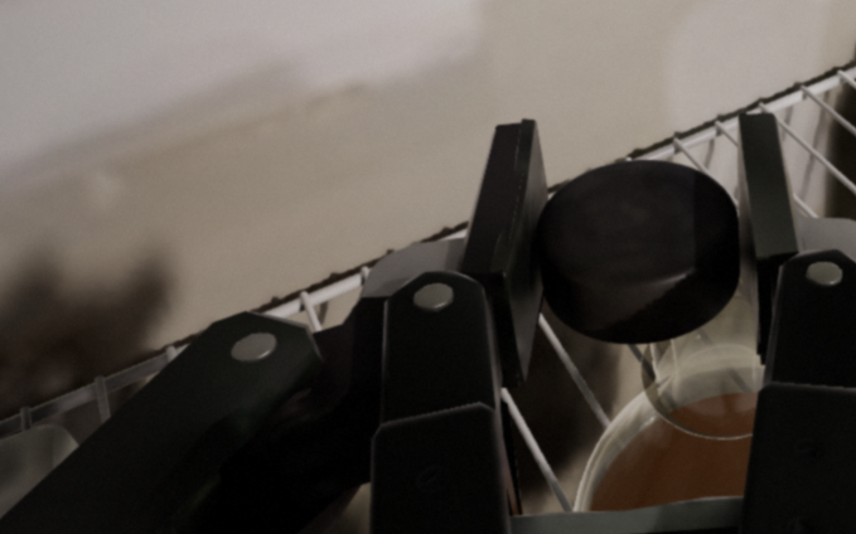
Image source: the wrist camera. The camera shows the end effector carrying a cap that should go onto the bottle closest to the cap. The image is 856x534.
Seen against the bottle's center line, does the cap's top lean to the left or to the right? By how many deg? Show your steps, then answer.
Bottom at (642, 272)
10 mm back along its center line: (638, 223)
If it were straight, that would be at (634, 226)
The difference has a component of 3.7 px to the right
At about 6.8 px/mm, that's 3.7 / 6.8 = 0.5 mm
Its top leans asin(0.5 / 10) = 3° that way, so its bottom points to the left
So: right, 3 degrees
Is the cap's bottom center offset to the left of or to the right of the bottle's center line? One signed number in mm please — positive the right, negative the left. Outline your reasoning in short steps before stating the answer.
Bottom at (642, 272), bottle at (723, 313)
Gap along the axis ≈ 10.4 mm
Pushed straight on, it lands at (649, 317)
Its miss has a component of 73.1 px to the left
Scale that way ≈ 6.24 px/mm
Offset = 73.1 / 6.24 = 11.7 mm
So: -11.7
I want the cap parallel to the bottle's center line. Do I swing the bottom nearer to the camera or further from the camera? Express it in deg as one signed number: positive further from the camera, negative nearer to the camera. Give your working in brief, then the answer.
If it were straight, the cap would be seen about 44° from end-on
It's seen about 47° from end-on
Its top leans 47 - 44 = 3° further from the camera, so its bottom points nearer to the camera
So: +3
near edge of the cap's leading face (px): (648, 345)
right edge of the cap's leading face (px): (739, 263)
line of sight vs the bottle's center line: 41 degrees
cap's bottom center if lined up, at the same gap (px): (718, 269)
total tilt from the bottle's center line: 4 degrees
